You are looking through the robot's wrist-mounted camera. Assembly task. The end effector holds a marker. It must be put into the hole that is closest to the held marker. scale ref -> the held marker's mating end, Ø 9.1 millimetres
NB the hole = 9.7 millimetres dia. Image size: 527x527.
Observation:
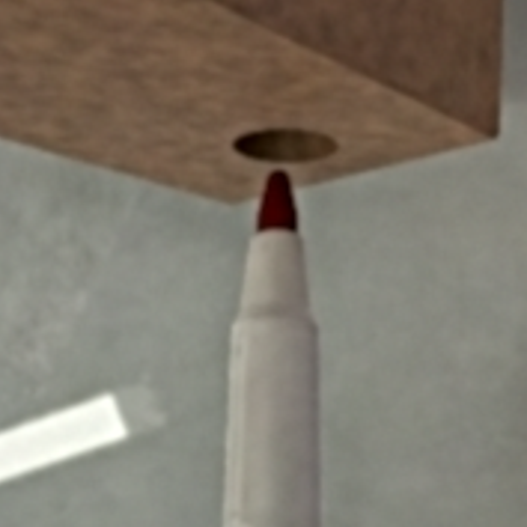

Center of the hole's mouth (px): [285, 146]
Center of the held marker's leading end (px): [278, 170]
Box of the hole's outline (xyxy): [232, 128, 338, 163]
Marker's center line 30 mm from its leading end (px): [274, 497]
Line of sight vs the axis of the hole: 72°
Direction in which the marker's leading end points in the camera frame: [0.01, -1.00, 0.06]
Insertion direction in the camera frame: [0.02, -1.00, -0.04]
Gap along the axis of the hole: 2.2 mm
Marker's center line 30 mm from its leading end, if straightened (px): [272, 498]
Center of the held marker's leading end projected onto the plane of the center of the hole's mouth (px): [278, 146]
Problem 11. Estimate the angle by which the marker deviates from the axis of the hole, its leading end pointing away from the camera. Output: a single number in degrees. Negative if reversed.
6
